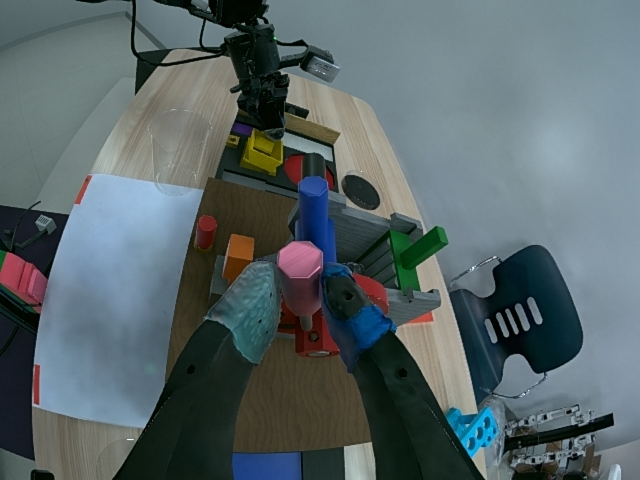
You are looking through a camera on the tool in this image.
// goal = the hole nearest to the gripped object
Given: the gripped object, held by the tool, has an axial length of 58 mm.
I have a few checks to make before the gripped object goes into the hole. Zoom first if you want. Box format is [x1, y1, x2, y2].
[230, 280, 330, 380]
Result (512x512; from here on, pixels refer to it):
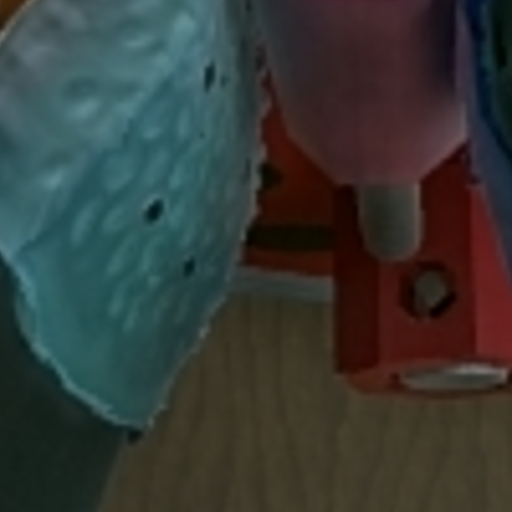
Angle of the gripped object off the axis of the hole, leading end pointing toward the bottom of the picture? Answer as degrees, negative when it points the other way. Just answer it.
2.4
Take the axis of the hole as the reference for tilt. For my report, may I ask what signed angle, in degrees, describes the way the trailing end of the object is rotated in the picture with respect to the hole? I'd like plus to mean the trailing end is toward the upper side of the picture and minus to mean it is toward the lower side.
+2.4°
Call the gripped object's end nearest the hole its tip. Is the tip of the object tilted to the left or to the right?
The tip is tilted to the left.
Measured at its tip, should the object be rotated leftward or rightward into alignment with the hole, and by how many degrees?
Rightward, 12.2°
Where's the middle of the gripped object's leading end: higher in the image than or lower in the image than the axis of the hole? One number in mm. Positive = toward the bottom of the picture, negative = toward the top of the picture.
-2
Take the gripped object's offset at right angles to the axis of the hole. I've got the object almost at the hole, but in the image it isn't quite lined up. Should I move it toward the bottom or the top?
bottom
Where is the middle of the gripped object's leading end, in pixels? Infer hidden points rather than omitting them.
[393, 241]
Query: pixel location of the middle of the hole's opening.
[426, 289]
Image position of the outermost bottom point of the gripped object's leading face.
[392, 265]
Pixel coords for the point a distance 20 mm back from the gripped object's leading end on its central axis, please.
[384, 159]
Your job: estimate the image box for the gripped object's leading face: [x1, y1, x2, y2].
[367, 217, 419, 265]
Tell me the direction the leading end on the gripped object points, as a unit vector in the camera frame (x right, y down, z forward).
[-0.01, 0.59, 0.81]
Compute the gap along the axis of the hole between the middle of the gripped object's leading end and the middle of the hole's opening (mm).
12
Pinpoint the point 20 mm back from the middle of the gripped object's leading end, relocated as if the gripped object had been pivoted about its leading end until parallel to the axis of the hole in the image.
[327, 171]
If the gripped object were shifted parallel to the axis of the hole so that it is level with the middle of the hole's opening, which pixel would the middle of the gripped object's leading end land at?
[424, 274]
